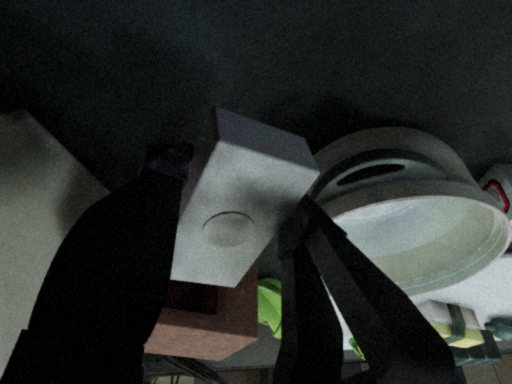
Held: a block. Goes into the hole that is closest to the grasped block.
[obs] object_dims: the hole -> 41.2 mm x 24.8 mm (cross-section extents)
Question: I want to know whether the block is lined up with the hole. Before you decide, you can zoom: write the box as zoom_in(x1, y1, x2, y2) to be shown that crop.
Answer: zoom_in(100, 80, 400, 380)
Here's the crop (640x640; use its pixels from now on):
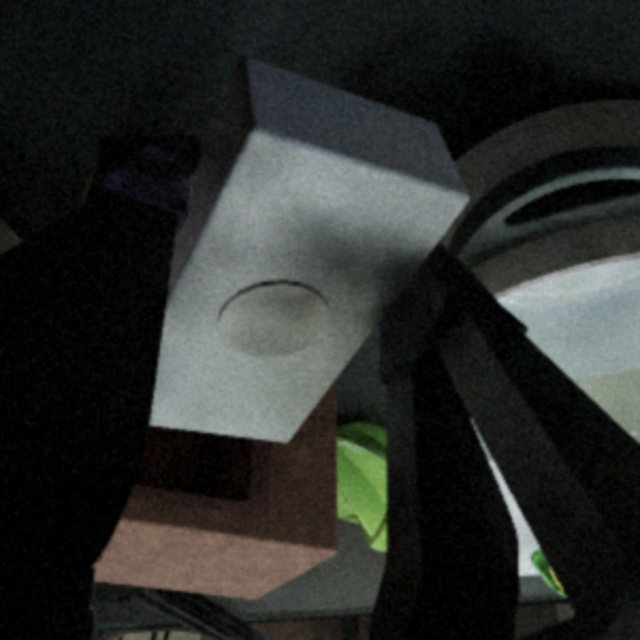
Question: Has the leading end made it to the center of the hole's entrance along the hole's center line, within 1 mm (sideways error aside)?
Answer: No
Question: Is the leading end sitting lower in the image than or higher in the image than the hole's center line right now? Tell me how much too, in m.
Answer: 0.0035 m higher
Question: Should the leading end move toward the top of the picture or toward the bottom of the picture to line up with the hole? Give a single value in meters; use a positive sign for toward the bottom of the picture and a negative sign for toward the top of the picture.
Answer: 0.0035
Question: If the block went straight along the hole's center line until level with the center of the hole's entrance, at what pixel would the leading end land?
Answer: (175, 421)
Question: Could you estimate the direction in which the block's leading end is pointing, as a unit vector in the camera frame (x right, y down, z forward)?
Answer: [-0.44, 0.70, 0.56]
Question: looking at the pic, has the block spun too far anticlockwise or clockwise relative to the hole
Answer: anticlockwise
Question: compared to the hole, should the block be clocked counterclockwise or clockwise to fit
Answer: clockwise
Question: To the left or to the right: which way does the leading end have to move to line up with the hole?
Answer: Left
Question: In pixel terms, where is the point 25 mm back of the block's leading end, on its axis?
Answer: (245, 314)
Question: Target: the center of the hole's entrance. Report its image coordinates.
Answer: (168, 434)
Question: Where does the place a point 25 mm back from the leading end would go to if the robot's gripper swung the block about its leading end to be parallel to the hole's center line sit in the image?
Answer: (245, 334)
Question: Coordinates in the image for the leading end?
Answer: (200, 389)
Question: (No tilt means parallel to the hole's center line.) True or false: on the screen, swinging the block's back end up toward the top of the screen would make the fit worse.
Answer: True
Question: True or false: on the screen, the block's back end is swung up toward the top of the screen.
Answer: True
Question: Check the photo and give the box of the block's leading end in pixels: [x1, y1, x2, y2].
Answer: [107, 334, 288, 445]
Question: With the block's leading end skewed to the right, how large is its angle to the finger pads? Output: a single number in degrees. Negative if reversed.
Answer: 1.4
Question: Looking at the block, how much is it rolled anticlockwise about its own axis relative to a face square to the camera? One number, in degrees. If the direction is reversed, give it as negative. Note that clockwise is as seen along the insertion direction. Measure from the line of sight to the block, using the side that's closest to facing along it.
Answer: 26.3
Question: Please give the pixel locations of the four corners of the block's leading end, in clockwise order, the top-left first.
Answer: (113, 334), (277, 363), (288, 445), (107, 422)
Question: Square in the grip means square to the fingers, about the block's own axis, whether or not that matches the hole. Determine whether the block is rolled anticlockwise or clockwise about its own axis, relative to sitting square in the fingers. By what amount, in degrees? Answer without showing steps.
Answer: 7.0° anticlockwise
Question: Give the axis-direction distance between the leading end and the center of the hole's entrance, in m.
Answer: 0.0171
